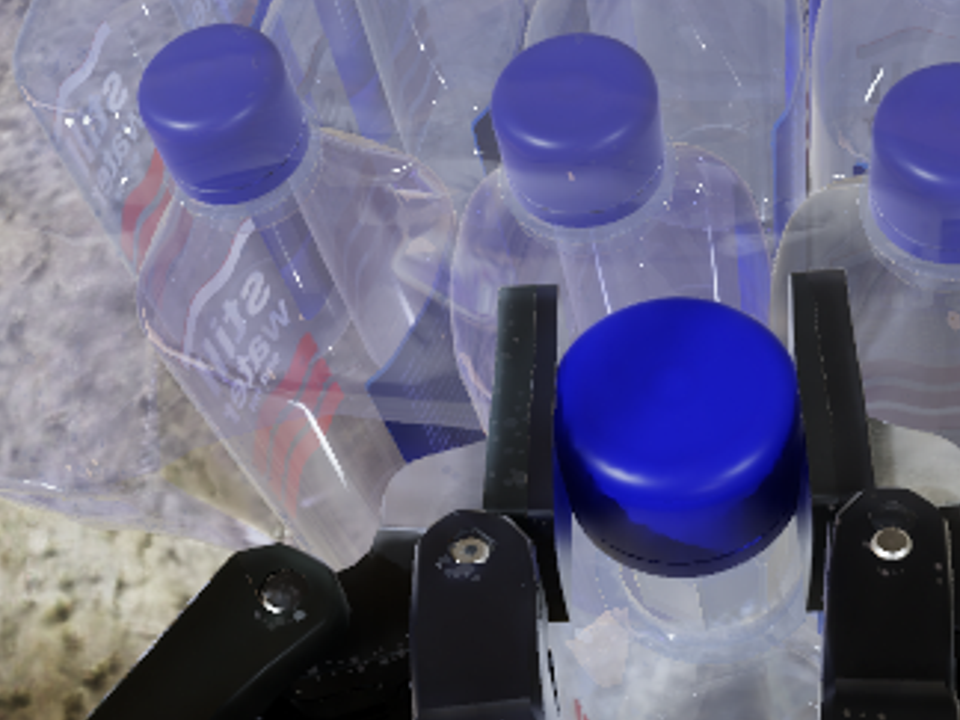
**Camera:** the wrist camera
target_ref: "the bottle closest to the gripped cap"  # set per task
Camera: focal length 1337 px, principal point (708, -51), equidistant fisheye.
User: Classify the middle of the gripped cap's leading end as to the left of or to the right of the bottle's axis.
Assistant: Left
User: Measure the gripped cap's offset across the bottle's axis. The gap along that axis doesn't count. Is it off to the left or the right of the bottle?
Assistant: left
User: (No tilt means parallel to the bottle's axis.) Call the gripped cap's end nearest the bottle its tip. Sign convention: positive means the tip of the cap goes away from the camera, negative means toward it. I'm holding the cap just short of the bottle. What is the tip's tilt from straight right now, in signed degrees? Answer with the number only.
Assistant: -5
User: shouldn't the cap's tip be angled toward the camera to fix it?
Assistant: no
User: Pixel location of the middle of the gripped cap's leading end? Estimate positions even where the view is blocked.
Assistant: (685, 475)
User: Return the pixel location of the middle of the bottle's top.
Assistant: (703, 503)
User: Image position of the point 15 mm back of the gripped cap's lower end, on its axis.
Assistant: (675, 410)
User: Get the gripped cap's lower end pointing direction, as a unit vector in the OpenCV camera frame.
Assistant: [0.06, 0.80, 0.60]
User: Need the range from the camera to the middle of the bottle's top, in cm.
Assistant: 17.7 cm
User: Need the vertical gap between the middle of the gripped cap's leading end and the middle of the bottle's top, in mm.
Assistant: 9 mm
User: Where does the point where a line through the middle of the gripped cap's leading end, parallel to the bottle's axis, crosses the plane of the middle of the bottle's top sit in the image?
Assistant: (690, 504)
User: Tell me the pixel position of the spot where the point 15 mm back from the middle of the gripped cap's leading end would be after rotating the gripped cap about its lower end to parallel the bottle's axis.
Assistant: (676, 420)
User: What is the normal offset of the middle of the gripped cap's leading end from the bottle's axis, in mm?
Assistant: 2 mm
